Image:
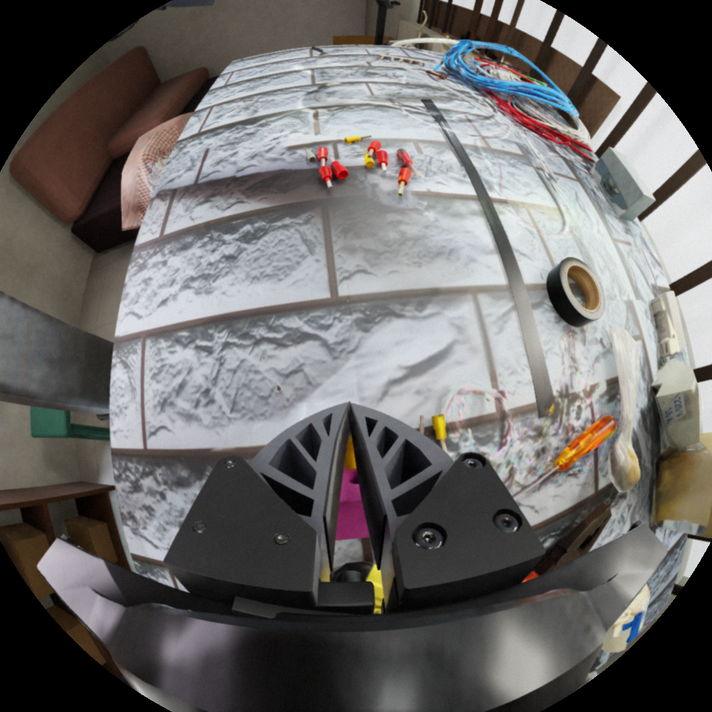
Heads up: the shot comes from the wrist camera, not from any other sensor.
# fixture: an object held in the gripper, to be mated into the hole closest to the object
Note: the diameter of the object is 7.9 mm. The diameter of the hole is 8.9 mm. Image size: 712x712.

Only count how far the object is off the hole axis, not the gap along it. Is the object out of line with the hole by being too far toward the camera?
No
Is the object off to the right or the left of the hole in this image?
The left
